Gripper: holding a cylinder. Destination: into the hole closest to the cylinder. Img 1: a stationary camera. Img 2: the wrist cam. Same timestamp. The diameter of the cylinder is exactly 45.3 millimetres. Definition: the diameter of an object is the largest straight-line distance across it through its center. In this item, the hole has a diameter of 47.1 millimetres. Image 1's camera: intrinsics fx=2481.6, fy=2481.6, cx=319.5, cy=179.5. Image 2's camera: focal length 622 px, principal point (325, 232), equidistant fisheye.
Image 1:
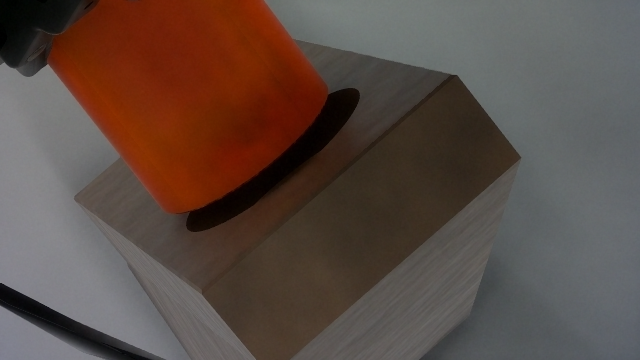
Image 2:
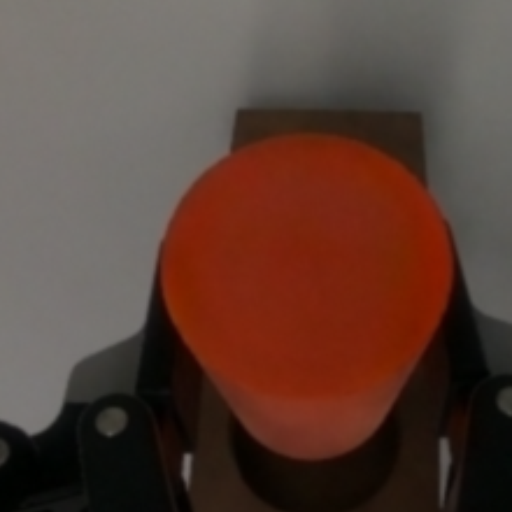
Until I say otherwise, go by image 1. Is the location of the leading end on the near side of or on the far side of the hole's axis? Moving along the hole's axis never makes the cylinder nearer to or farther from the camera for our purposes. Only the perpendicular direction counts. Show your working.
Image 1: leading end at (245, 147), hole at (272, 159)
Image 2: leading end at (311, 377), hole at (314, 431)
Let g be the gap along the axis, d the offset away from image 1's camera, and s the offset to the right in image 1
s ≈ -3.0 mm
In image 1 it looks 5.7 mm out along the axis: 0.97 g + 0.23 d = 5.7
In image 2 it looks 14.7 mm out along the axis: 0.22 g + 0.94 d - 0.25 s = 14.7
Solving: g = 2.5 mm, d = 14.3 mm
So: Far side

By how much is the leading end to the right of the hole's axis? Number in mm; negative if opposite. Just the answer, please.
-3.0

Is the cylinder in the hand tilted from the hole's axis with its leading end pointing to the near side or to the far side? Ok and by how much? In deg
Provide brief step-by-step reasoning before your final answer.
If it were straight, the cylinder would be seen about 77° from end-on
It's seen about 74° from end-on
Its tail end leans 77 - 74 = 3° to the near side, so its leading end points to the far side
So: Far side, 3°

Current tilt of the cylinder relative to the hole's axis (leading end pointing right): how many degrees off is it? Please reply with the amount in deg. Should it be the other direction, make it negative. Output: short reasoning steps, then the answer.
Leading end at (245, 147)
30 mm back along its center line: (164, 41)
If it were straight, that would be at (159, 42)
The difference has a component of 4.1 px right
At about 4.62 px/mm, that's 4.1 / 4.62 = 0.9 mm
Its tail end leans asin(0.9 / 30) = 2° that way, so its leading end points left
So: -2

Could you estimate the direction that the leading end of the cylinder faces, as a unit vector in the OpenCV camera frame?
[0.57, 0.76, 0.31]

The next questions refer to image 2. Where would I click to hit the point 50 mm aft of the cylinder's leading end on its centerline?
(309, 318)

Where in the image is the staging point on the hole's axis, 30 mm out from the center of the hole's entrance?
(311, 402)

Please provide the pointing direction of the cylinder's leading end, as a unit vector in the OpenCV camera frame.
[-0.01, 0.45, 0.89]

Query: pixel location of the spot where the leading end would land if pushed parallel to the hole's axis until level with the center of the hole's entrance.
(311, 380)

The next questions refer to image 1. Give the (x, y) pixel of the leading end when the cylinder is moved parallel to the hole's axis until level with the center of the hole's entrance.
(252, 156)

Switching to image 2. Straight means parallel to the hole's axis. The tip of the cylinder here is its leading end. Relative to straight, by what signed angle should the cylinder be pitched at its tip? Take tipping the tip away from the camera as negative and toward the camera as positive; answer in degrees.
+4°

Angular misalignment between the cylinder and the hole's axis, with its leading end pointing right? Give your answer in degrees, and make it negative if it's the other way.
-1

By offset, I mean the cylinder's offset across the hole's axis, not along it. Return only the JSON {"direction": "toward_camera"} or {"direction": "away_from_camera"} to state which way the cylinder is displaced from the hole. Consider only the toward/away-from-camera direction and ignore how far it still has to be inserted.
{"direction": "away_from_camera"}

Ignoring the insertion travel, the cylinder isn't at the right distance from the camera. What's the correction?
Bring it closer to the camera.
